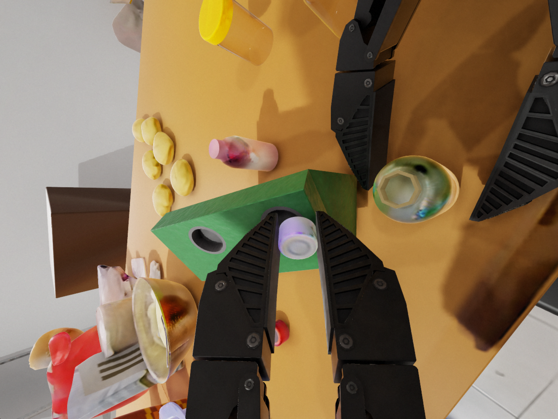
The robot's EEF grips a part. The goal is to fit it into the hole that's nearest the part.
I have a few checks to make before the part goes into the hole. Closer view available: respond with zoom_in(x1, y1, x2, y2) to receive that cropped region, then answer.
zoom_in(200, 160, 340, 300)
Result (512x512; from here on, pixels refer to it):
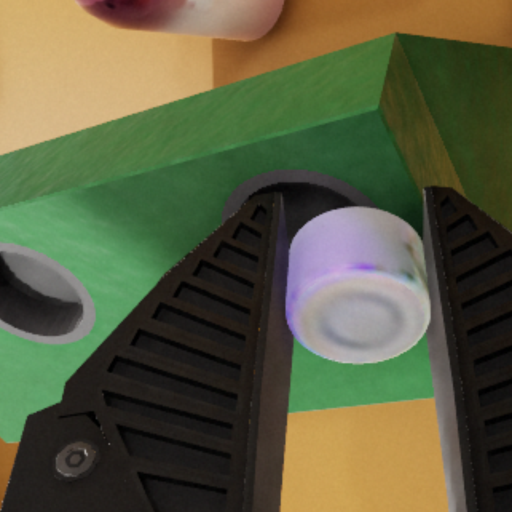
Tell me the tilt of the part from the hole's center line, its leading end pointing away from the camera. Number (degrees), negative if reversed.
+3
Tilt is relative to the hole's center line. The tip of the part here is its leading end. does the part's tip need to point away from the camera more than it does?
no
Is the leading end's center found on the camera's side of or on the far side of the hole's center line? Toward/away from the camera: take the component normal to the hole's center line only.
camera's side
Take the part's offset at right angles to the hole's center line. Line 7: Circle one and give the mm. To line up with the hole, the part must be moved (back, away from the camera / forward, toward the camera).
Back, away from the camera, 2.0 mm
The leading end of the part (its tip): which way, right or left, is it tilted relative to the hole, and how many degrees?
Left, 9°
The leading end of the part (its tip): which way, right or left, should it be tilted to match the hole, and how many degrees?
Right, 9°
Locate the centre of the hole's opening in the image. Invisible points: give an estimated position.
(305, 238)
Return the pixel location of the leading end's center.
(356, 253)
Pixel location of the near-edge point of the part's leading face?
(370, 202)
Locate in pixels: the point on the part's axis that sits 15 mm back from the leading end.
(358, 319)
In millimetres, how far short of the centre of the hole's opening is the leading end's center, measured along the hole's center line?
2.6 mm
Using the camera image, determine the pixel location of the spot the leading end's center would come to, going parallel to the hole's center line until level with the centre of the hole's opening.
(358, 243)
